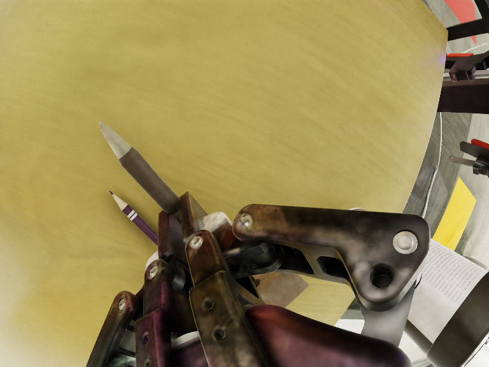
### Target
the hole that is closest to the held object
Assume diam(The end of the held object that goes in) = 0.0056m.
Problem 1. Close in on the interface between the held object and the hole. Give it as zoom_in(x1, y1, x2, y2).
zoom_in(200, 230, 300, 330)
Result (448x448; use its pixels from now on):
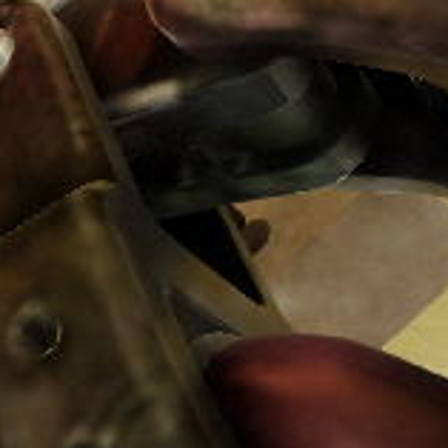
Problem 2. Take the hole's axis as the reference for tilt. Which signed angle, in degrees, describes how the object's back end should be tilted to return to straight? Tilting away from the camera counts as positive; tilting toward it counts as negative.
+16°
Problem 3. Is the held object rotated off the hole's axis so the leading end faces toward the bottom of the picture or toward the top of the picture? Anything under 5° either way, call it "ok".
ok
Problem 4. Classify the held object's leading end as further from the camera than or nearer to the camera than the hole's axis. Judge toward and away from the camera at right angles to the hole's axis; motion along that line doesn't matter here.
Nearer
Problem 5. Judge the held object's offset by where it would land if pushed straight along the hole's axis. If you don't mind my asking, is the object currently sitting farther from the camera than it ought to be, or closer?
closer
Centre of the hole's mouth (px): (250, 239)
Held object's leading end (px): (232, 226)
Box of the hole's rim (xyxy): [230, 218, 270, 259]
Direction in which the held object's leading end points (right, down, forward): [0.48, 0.69, 0.53]
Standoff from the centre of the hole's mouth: 6 mm
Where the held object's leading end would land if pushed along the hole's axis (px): (253, 244)
